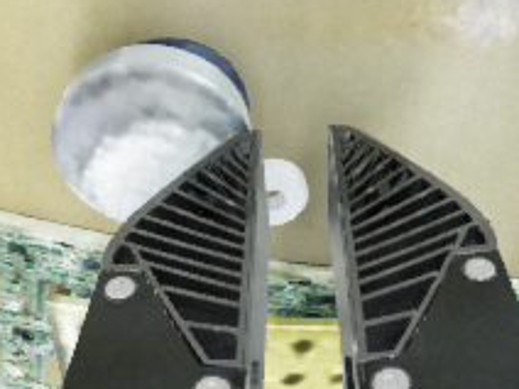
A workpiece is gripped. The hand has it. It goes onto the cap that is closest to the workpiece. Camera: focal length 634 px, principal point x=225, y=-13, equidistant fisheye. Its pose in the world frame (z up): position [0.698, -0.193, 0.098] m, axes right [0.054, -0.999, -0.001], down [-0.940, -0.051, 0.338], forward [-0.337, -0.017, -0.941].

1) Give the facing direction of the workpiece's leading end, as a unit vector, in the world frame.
[-0.01, 0.06, -1.00]
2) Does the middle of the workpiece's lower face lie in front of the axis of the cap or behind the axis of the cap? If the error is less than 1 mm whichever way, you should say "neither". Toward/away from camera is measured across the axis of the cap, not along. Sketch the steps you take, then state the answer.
Leading end at x=270, y=187, cap at x=149, y=154
Gap along the axis ≈ 4.7 mm
Pushed straight on, it lands at x=268, y=175
Its miss has a component of 16.2 px away from the viewer
Scale that way ≈ 3.52 px/mm
Offset = 16.2 / 3.52 = 4.6 mm
So: behind
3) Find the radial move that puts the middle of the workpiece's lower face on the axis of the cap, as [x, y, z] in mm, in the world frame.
[4.3, 27.4, 0.0]
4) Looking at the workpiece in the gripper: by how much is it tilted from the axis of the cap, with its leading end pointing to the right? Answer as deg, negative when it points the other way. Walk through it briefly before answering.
Leading end at x=270, y=187
10 mm back along its center line: x=275, y=215
If it were straight, that would be at x=272, y=216
The difference has a component of 2.7 px to the right
At about 4.72 px/mm, that's 2.7 / 4.72 = 0.6 mm
Its tail end leans asin(0.6 / 10) = 3° that way, so its leading end points to the left
So: -3
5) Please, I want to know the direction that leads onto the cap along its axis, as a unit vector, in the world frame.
[0.00, 0.00, -1.00]
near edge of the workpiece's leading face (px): x=272, y=158
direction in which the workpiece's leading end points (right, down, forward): [-0.06, -0.33, 0.94]
